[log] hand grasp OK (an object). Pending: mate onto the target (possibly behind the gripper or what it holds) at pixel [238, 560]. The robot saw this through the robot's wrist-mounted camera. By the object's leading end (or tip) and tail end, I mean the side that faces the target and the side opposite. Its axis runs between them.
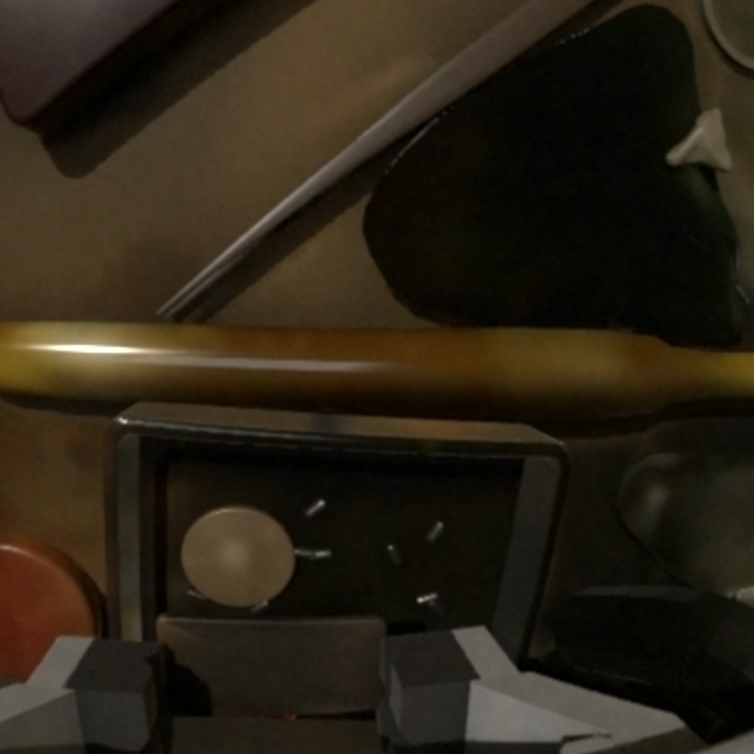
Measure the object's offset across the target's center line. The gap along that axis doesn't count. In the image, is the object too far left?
No

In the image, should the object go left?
Yes

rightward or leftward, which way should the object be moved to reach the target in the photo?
leftward

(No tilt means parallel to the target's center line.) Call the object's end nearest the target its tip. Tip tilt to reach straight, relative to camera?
8° toward the camera.

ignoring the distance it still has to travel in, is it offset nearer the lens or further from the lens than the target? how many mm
further from the lens, 1.5 mm

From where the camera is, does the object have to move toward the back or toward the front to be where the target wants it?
front
